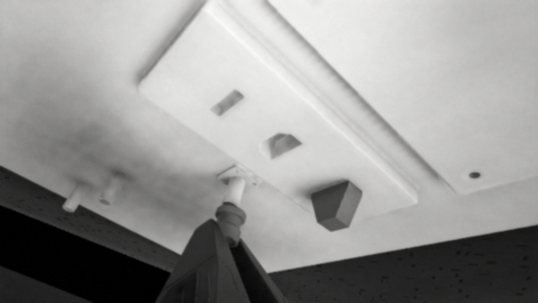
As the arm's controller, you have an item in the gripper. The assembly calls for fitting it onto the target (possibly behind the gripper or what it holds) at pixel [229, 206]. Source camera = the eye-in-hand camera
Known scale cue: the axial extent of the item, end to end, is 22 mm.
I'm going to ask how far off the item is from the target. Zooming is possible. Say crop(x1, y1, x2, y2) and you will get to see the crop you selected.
crop(190, 160, 290, 260)
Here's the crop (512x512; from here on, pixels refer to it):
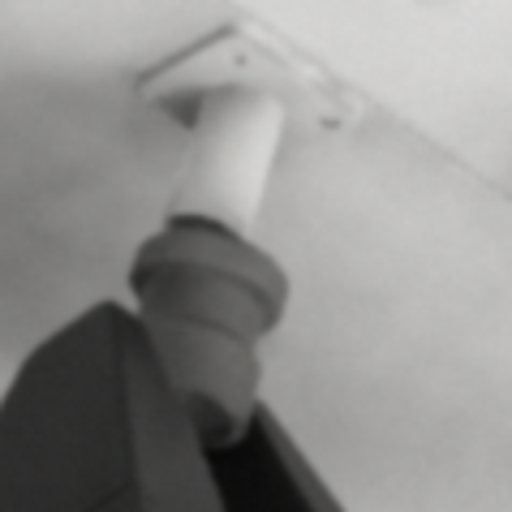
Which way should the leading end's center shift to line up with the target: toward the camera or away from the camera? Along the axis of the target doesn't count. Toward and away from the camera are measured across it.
away
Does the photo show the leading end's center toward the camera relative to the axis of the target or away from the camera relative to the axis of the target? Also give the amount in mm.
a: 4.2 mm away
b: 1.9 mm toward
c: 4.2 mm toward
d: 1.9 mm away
b
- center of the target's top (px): (203, 235)
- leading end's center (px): (214, 269)
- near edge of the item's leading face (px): (226, 232)
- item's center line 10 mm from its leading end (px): (186, 365)
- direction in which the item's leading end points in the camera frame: [0.18, -0.75, 0.63]
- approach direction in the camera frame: [0.21, -0.76, 0.62]
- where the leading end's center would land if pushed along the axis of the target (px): (225, 232)
